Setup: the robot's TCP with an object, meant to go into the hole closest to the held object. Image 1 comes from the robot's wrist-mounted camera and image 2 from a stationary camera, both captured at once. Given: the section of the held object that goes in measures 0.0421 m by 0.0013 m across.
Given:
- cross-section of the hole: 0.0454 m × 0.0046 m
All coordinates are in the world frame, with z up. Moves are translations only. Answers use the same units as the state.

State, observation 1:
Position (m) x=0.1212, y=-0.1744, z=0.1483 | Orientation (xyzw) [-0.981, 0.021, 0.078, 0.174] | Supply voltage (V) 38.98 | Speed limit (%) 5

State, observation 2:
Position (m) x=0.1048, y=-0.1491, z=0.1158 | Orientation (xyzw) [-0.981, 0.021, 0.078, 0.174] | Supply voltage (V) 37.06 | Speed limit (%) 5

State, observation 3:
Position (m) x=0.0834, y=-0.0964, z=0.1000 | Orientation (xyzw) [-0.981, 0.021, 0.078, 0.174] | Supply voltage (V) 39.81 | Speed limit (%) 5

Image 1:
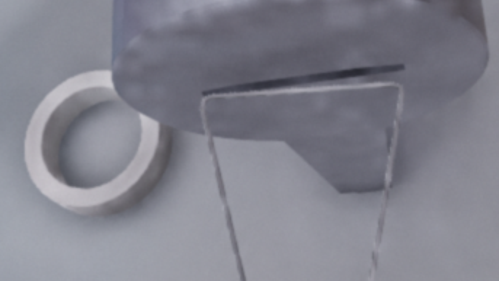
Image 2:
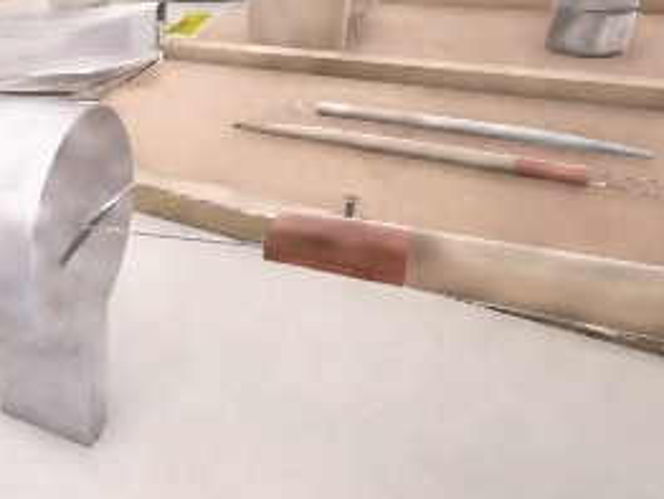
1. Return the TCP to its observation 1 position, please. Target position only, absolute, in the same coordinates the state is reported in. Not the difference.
x=0.1212, y=-0.1744, z=0.1483
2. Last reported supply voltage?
39.81 V
